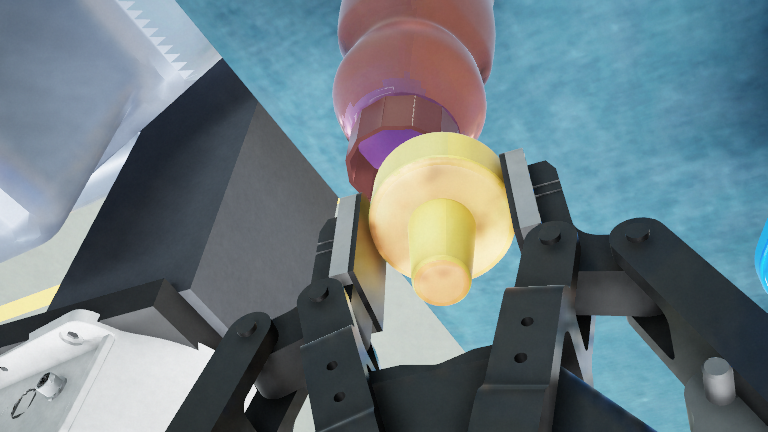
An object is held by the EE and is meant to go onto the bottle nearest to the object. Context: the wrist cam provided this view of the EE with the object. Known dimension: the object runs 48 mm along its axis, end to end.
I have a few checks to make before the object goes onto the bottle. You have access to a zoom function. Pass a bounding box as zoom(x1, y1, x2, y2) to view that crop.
zoom(290, 72, 650, 432)
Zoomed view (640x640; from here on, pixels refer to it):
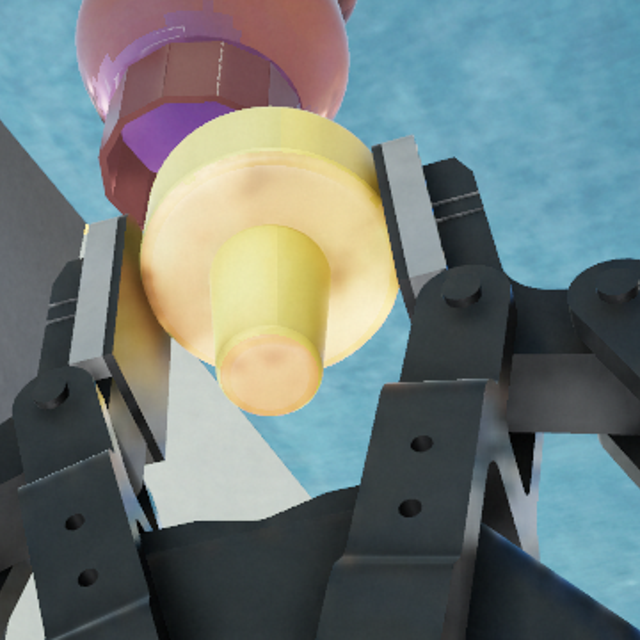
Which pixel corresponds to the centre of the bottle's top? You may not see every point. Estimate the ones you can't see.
[198, 175]
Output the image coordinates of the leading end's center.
[270, 215]
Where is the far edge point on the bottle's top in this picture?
[194, 247]
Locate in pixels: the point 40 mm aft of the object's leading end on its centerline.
[269, 346]
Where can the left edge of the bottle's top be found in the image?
[98, 166]
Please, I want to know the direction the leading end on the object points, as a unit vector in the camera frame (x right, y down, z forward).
[0.07, -0.49, 0.87]
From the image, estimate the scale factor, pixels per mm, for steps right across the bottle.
5.8
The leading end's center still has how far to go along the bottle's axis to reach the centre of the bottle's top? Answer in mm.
9.9 mm
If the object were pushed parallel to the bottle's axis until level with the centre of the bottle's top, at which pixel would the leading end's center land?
[272, 177]
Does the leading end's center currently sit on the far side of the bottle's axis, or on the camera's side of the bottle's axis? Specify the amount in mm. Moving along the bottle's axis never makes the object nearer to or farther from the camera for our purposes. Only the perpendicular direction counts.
Camera's side, 1.0 mm
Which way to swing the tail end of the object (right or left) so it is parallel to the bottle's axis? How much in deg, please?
Left, 1 deg
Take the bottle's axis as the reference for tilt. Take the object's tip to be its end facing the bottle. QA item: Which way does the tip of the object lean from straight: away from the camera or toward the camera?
The tip leans 15° away from the camera.
